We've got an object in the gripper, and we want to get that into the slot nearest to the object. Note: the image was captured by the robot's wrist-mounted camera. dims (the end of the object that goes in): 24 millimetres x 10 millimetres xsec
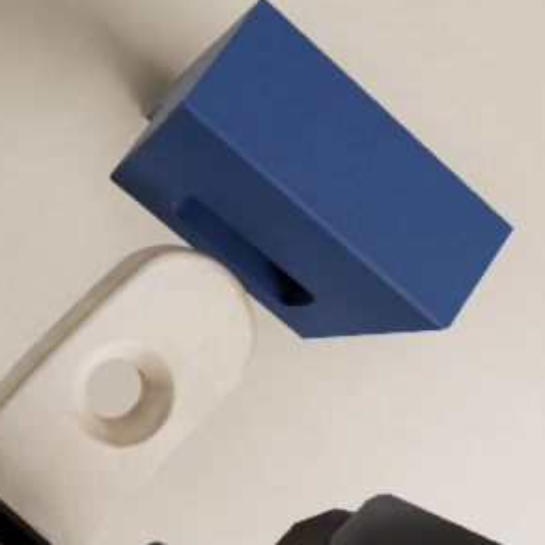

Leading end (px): (226, 274)
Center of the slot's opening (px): (241, 253)
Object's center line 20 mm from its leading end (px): (130, 372)
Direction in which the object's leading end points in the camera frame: [0.70, -0.70, 0.11]
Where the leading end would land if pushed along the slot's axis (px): (244, 249)
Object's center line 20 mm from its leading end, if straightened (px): (147, 385)
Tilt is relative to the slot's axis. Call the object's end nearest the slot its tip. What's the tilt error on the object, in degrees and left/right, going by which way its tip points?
8.8° right
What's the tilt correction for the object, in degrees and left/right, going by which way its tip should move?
8.8° left
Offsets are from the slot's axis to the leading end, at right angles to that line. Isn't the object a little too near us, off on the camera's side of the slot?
Yes
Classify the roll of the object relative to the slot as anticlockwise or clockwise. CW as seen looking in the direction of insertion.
Clockwise
